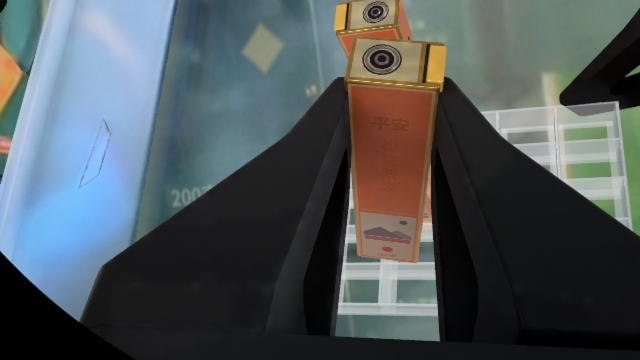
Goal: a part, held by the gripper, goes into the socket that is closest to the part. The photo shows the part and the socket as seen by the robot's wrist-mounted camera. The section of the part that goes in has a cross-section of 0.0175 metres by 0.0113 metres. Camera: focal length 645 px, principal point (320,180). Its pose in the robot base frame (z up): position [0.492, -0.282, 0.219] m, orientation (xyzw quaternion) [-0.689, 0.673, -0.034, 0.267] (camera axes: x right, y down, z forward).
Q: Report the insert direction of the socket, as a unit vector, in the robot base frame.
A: [0.00, 0.00, -1.00]

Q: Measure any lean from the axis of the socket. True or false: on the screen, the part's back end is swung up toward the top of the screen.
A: True

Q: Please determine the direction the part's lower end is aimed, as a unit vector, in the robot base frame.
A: [-0.10, 0.23, -0.97]

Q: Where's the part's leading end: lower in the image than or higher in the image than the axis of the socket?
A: Higher

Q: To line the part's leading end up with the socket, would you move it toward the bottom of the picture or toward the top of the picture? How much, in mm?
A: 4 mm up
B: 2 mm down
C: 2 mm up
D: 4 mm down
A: D

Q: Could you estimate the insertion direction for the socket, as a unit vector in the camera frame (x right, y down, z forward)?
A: [0.31, 0.41, 0.86]

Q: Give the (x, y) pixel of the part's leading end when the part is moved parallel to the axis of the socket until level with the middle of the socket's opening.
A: (408,271)

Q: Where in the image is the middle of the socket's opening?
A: (409,283)

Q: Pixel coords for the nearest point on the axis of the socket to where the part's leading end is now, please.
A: (389,256)

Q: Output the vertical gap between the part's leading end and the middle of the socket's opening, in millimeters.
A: 29

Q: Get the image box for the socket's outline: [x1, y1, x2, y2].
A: [380, 264, 437, 303]

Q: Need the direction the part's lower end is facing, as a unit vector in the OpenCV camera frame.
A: [0.08, 0.50, 0.86]

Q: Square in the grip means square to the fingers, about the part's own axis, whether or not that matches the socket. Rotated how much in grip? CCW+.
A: -6°

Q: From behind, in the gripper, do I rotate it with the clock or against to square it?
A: against

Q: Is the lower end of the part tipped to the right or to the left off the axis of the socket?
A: Left

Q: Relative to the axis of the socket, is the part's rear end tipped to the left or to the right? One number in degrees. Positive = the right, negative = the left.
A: 14

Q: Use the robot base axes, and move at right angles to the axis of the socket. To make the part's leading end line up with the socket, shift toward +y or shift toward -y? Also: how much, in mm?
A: 0 mm

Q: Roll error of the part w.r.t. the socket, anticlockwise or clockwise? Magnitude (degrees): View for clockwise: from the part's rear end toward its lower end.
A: 4 degrees clockwise
